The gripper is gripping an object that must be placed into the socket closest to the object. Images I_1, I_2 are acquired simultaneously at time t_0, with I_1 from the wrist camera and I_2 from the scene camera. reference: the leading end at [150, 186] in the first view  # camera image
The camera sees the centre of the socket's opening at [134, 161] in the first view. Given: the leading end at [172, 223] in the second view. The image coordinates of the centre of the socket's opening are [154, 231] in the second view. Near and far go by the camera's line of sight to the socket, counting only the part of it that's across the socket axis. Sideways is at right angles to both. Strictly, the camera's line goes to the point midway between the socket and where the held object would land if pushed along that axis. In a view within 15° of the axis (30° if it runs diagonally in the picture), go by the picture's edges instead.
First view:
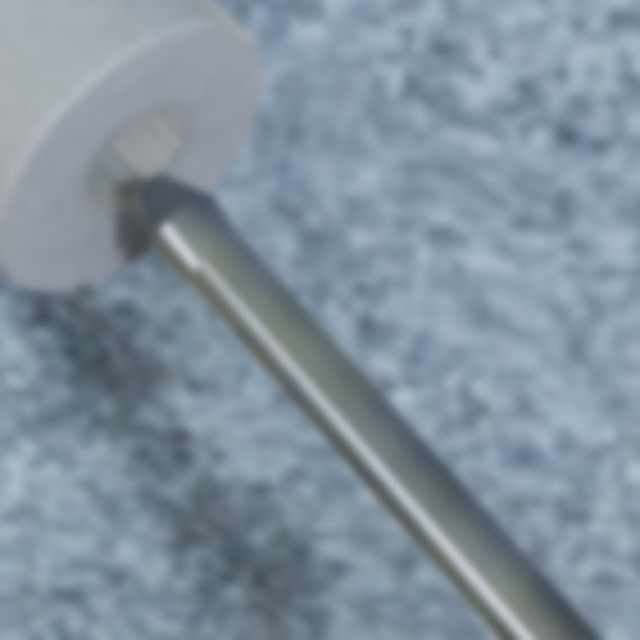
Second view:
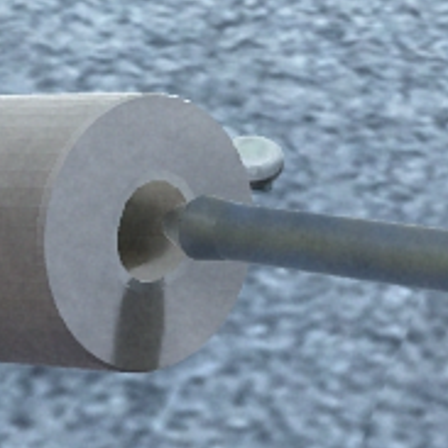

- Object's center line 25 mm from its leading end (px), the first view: [458, 525]
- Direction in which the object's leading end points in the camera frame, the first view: [-0.61, -0.57, 0.55]
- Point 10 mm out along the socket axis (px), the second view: [261, 234]
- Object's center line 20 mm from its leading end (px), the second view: [394, 249]
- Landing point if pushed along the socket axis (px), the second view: [150, 223]
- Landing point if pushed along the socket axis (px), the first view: [126, 161]
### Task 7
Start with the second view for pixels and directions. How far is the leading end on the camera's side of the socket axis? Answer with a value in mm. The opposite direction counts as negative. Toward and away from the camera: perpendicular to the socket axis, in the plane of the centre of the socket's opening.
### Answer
+0.4
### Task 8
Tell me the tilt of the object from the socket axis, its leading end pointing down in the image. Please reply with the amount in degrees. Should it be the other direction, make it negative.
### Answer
-3
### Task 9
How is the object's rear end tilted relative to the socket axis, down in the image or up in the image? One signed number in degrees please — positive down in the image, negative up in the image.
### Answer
+3
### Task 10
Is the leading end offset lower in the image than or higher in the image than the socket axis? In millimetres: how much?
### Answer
Higher, 0.6 mm
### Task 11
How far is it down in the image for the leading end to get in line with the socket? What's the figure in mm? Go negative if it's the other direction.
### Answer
+0.6
